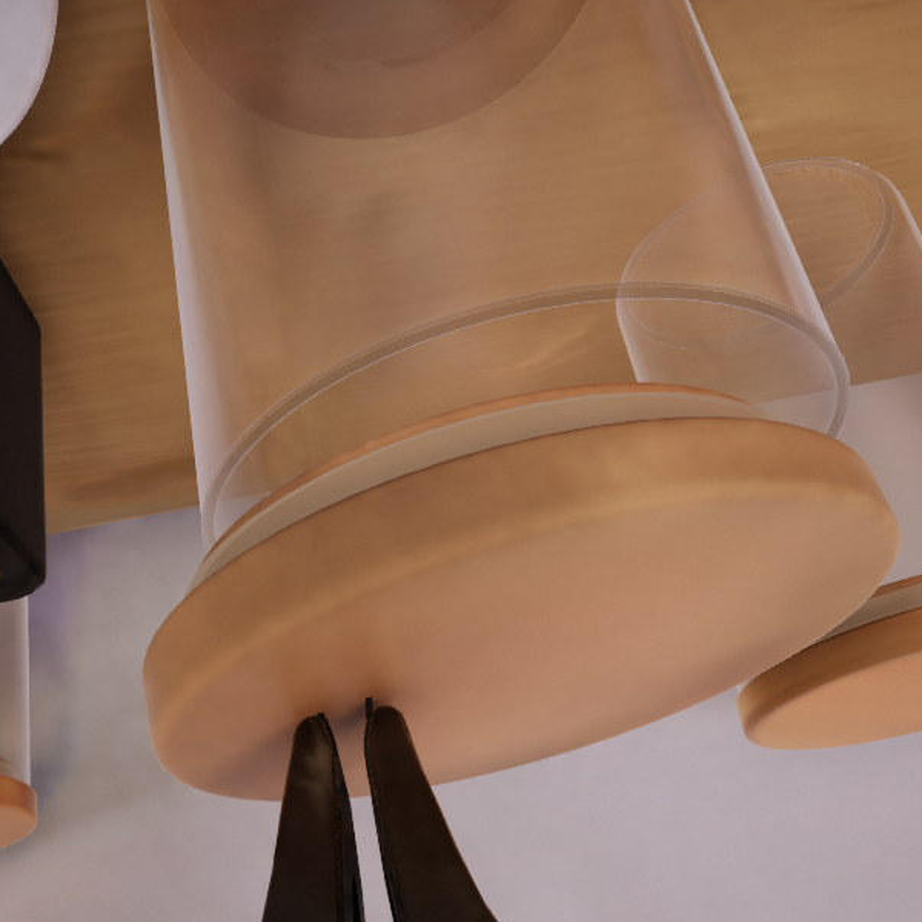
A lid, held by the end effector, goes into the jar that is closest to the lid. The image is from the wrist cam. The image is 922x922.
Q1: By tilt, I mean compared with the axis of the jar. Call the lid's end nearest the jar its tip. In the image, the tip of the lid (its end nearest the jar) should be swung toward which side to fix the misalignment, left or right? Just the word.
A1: right
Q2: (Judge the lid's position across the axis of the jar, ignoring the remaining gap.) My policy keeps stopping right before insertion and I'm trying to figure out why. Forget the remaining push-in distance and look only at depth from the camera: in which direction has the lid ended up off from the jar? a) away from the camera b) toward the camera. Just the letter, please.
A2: b
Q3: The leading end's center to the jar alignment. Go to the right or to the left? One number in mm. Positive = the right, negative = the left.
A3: 6.9
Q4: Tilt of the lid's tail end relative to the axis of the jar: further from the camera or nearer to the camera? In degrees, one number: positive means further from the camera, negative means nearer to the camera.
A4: 0
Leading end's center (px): [494, 557]
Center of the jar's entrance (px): [527, 499]
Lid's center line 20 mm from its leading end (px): [531, 683]
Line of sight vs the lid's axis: 67°
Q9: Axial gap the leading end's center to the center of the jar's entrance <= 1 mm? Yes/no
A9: No
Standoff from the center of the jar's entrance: 10.4 mm
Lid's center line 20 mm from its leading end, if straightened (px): [524, 684]
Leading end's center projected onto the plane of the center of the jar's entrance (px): [480, 496]
